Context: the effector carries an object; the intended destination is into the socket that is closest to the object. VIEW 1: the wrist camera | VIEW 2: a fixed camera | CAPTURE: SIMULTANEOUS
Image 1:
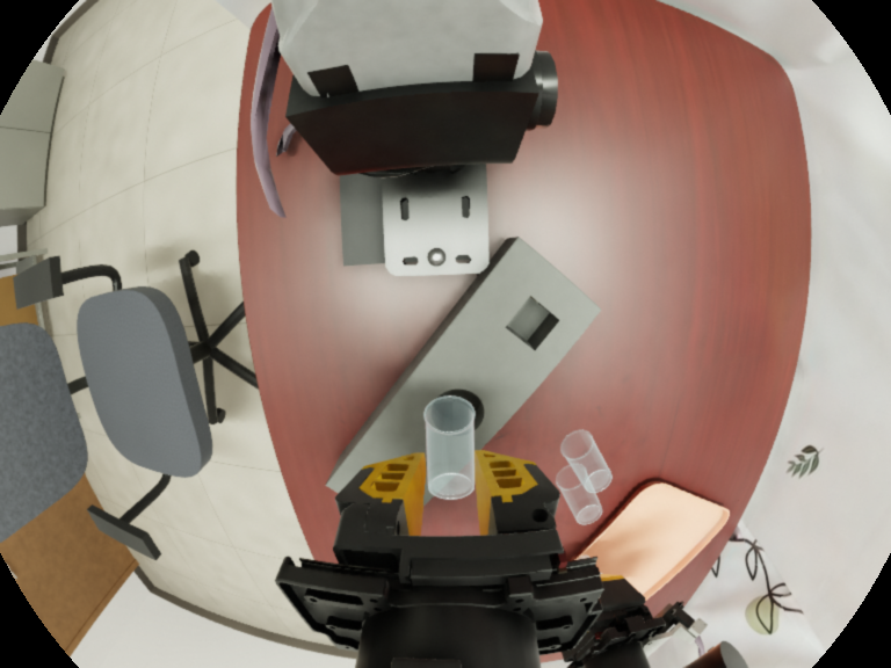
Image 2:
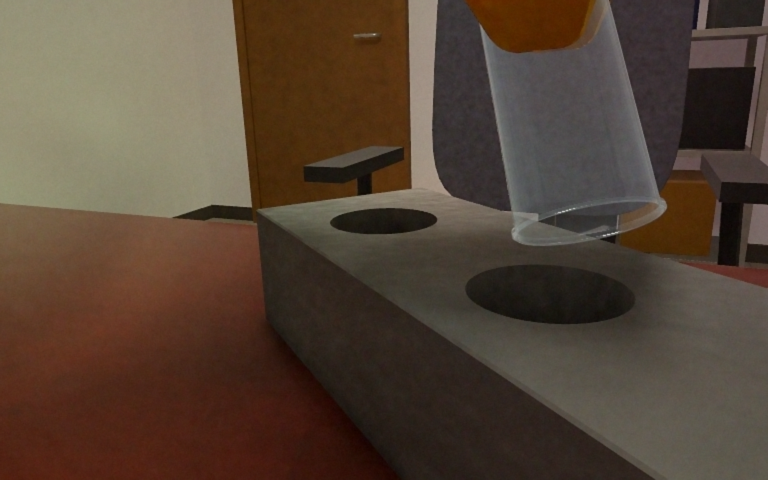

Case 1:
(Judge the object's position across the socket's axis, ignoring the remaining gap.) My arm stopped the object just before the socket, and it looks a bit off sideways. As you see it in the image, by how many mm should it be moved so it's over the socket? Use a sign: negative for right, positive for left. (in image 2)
+7.2 mm
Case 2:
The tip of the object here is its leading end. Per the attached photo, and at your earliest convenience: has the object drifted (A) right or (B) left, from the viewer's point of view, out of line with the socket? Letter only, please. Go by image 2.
A
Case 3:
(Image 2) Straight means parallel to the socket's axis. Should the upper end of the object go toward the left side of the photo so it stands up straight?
No
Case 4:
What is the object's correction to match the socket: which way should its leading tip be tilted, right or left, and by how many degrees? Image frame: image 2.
Left, 14.6 degrees
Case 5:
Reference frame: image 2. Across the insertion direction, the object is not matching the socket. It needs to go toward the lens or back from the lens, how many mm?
Toward the lens, 4.6 mm.
